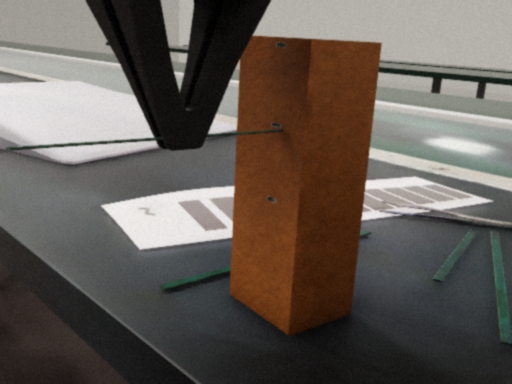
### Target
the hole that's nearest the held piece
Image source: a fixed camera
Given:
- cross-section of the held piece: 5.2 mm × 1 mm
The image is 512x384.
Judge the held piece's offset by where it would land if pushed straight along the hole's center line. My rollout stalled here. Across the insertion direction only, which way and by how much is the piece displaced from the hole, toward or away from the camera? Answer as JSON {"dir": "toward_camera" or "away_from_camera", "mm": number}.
{"dir": "toward_camera", "mm": 3}
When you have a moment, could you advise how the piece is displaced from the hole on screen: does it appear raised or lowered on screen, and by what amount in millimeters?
Lowered, 2 mm
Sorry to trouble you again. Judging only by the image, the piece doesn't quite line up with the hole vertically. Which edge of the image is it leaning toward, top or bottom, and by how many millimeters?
Bottom, 2 mm
